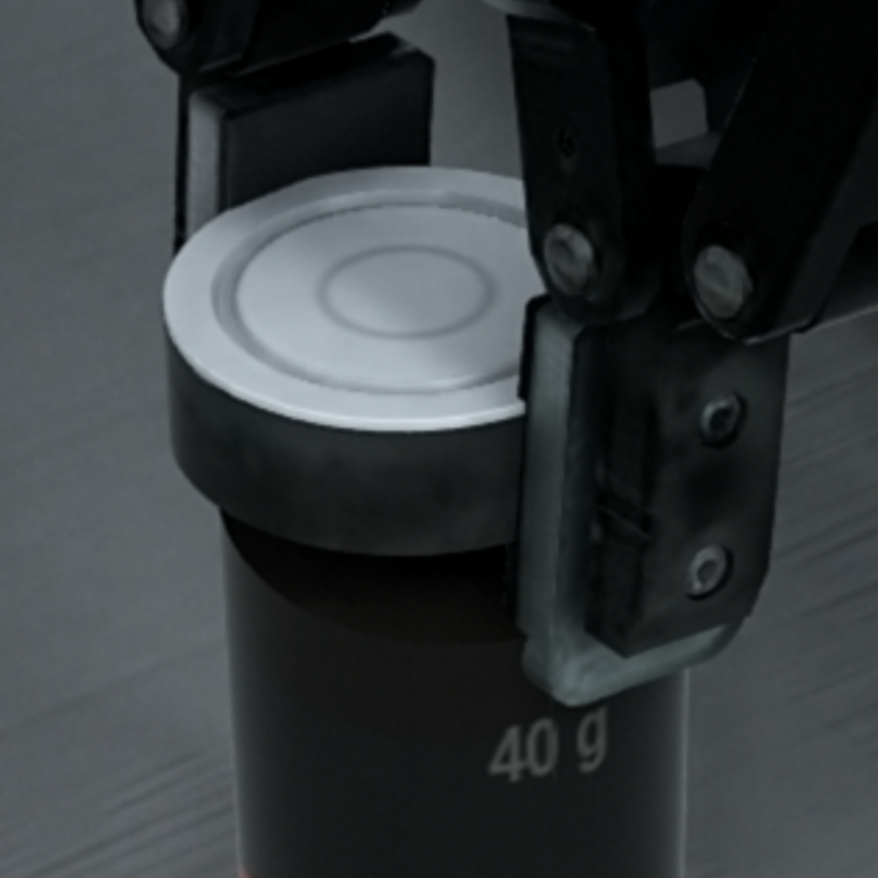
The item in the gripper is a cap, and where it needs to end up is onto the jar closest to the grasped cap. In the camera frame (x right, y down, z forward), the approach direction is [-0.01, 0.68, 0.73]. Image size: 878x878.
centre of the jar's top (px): (453,473)
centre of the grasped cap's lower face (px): (409,421)
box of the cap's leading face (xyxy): [169, 295, 648, 554]
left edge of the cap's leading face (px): (167,424)
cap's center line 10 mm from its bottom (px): (407,319)
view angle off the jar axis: 47°
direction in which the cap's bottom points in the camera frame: [-0.01, 0.80, 0.60]
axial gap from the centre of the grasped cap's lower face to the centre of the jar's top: 3.8 mm
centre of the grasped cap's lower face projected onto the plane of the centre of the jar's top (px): (410,453)

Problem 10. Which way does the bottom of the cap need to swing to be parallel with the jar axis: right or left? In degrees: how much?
right, 1°

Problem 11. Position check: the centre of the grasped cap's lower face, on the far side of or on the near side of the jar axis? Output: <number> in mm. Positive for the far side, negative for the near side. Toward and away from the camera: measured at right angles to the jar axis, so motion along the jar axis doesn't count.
2.5

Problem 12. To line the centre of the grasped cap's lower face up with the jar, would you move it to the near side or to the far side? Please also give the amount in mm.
near side, 2.5 mm

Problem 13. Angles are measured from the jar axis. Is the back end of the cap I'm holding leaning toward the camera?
No.

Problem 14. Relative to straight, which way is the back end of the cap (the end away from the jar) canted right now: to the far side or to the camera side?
Far side
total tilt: 10°
